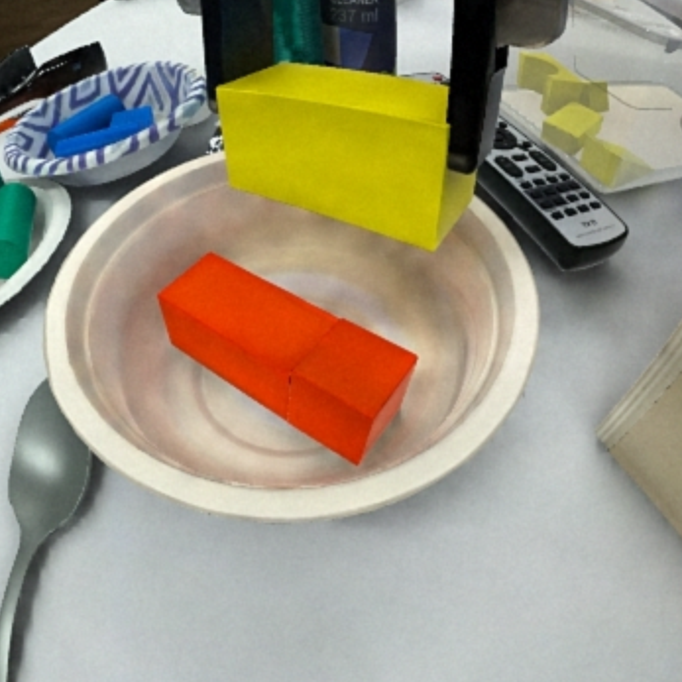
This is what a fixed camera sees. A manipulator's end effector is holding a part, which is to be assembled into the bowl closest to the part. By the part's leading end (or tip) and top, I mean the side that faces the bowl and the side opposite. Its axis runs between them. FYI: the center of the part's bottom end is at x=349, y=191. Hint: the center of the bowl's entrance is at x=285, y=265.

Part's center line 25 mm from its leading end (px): x=348, y=101
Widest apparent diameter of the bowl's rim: 448 px
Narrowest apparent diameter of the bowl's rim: 338 px
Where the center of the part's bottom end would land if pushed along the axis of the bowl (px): x=347, y=265
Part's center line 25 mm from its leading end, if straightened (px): x=349, y=106
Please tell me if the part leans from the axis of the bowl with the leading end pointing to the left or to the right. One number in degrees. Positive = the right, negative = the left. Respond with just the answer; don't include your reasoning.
0
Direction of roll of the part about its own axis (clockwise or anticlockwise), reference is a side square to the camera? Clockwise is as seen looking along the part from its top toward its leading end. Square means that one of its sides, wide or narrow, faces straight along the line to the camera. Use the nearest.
Clockwise
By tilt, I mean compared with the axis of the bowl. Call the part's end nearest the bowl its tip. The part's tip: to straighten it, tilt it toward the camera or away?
Away, by 7°.
